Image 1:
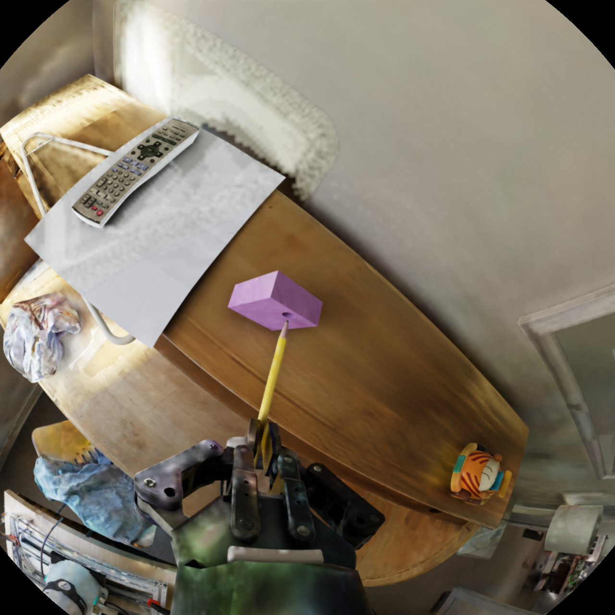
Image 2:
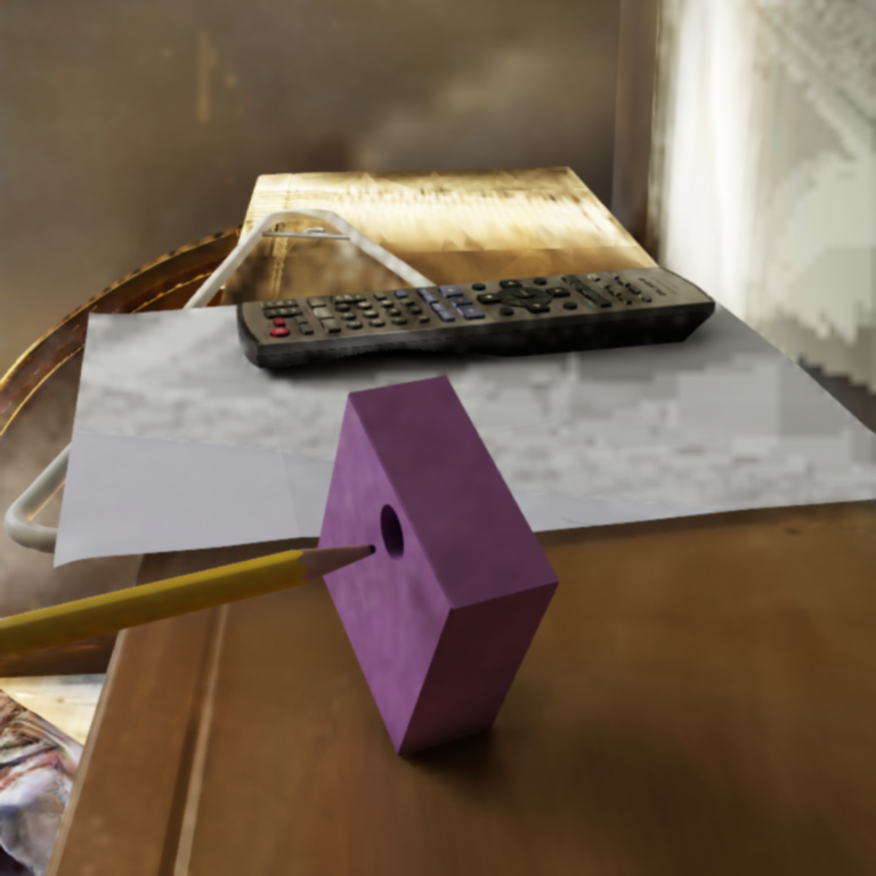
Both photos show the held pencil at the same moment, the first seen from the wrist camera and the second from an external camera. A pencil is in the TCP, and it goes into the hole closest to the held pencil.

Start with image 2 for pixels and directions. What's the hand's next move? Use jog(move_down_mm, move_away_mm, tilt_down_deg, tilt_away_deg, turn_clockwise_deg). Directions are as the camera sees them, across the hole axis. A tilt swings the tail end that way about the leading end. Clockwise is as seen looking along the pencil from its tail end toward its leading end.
jog(-2.3, -1.0, 0, -1, 0)
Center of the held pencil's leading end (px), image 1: (287, 320)
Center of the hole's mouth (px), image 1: (289, 315)
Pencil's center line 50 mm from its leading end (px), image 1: (272, 378)
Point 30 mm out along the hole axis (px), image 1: (280, 349)
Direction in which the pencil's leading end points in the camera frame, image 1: [0.22, -0.90, 0.38]
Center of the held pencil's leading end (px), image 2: (376, 548)
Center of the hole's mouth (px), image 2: (391, 533)
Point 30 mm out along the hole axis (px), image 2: (251, 565)
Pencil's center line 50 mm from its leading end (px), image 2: (132, 608)
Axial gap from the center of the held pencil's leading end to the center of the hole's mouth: 3.8 mm
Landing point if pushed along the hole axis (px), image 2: (392, 544)
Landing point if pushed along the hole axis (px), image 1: (288, 316)
